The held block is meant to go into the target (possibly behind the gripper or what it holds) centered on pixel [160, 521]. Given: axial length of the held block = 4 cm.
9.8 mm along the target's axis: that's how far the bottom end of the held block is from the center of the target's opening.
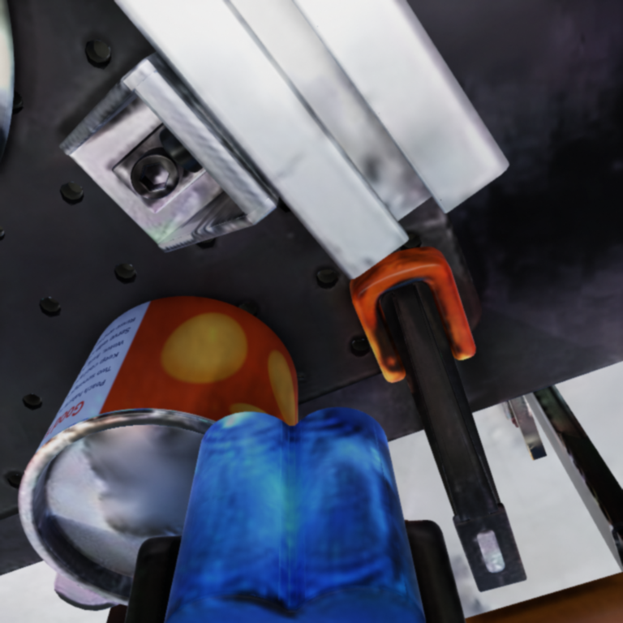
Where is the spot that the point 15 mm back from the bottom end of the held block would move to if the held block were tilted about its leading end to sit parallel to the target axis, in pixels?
(297,541)

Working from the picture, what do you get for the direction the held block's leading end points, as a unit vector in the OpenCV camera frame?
[-0.03, -0.46, 0.89]

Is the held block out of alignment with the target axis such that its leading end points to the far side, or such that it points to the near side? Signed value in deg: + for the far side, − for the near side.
1

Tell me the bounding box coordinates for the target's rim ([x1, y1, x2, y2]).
[33, 425, 283, 600]

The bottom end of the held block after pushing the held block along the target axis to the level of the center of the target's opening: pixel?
(295,448)

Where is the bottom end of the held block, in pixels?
(296,481)

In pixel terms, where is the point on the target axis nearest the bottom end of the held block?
(152,556)

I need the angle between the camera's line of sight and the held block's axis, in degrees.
43

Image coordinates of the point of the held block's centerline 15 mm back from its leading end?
(296,540)

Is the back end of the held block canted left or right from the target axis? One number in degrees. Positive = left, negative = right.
0

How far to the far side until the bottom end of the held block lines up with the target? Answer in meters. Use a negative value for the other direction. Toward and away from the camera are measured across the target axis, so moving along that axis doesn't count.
0.0263

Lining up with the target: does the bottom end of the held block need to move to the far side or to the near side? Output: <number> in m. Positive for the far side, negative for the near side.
0.0263
